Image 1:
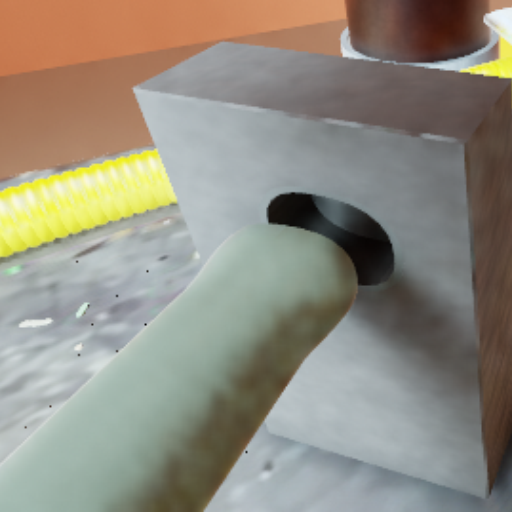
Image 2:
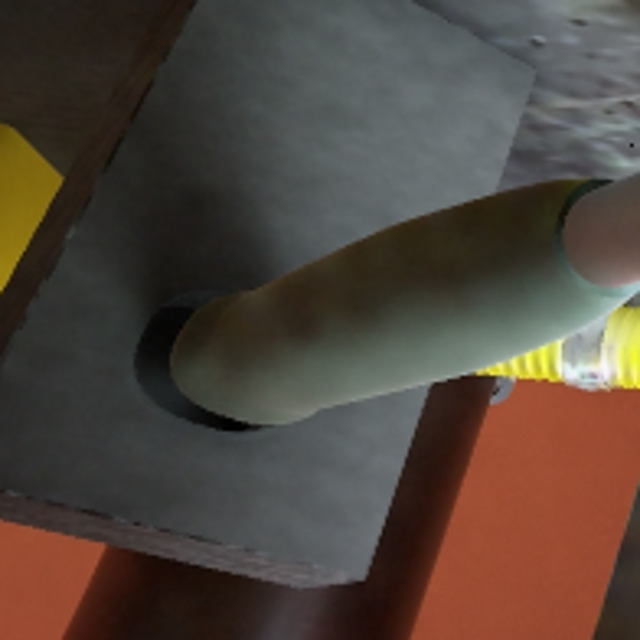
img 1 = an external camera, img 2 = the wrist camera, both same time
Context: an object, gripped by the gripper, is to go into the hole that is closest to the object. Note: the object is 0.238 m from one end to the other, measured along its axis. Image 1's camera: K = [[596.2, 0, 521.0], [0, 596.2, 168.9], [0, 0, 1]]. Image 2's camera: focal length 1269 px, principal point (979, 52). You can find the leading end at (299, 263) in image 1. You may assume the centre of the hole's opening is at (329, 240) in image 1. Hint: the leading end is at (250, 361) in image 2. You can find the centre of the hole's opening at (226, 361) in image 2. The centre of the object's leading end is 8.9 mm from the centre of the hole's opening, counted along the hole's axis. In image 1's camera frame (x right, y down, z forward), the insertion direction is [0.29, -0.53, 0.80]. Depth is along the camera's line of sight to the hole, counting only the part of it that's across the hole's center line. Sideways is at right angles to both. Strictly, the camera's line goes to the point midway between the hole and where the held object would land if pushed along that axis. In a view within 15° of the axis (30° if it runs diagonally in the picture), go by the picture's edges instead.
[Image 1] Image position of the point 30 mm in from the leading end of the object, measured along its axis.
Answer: (193, 386)

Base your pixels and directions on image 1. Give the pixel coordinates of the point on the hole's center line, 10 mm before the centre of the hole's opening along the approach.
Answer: (301, 273)

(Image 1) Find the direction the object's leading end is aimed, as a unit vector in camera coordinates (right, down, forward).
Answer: [0.20, -0.47, 0.86]

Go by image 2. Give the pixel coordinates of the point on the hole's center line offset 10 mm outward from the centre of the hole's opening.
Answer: (251, 352)

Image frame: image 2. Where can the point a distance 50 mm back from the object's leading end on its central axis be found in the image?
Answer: (359, 326)

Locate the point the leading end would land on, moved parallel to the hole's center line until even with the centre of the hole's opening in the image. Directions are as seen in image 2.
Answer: (228, 369)

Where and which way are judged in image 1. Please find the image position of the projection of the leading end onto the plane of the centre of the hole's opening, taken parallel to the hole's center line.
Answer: (324, 235)

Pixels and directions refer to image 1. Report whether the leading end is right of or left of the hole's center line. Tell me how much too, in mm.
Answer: Left, 1 mm

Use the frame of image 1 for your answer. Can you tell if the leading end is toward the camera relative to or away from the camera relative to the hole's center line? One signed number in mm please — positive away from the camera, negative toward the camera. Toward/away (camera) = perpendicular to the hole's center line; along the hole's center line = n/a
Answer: 0

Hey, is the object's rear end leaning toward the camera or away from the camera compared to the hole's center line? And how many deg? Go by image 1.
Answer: Toward, 7°

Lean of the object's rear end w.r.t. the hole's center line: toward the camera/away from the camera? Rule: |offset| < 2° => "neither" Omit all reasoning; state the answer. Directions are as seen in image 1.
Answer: Toward

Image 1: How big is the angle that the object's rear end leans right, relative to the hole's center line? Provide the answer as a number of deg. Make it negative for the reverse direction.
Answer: +1

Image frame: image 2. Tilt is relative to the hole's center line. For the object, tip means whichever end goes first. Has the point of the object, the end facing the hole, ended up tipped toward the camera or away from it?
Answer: Away from it
